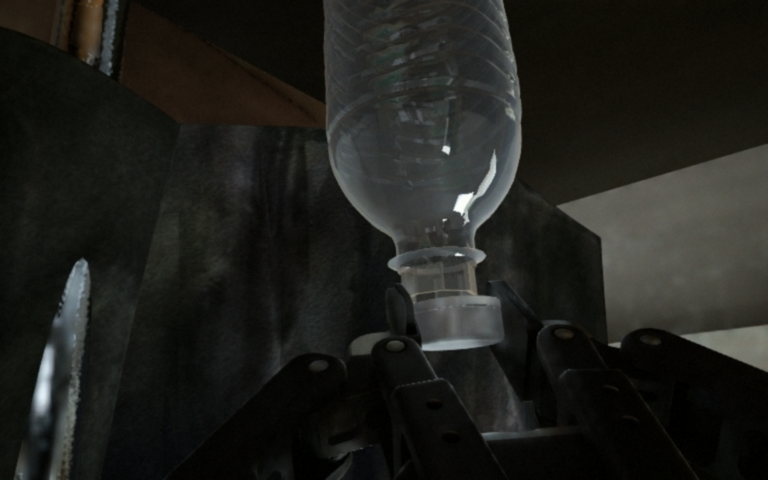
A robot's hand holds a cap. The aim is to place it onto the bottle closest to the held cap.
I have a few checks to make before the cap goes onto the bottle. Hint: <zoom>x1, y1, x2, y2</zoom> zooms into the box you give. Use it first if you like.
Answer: <zoom>350, 220, 530, 400</zoom>
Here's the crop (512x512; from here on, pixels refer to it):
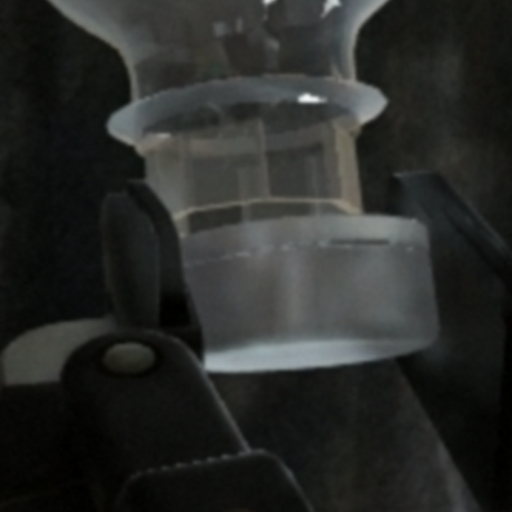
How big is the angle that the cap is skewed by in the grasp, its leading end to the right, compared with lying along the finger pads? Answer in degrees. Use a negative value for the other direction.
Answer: 1
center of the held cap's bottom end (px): (291, 241)
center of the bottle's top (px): (257, 220)
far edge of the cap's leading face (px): (292, 263)
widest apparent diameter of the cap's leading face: 269 px
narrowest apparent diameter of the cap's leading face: 47 px
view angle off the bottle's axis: 79°
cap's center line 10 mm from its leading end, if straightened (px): (301, 335)
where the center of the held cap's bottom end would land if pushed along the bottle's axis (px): (288, 212)
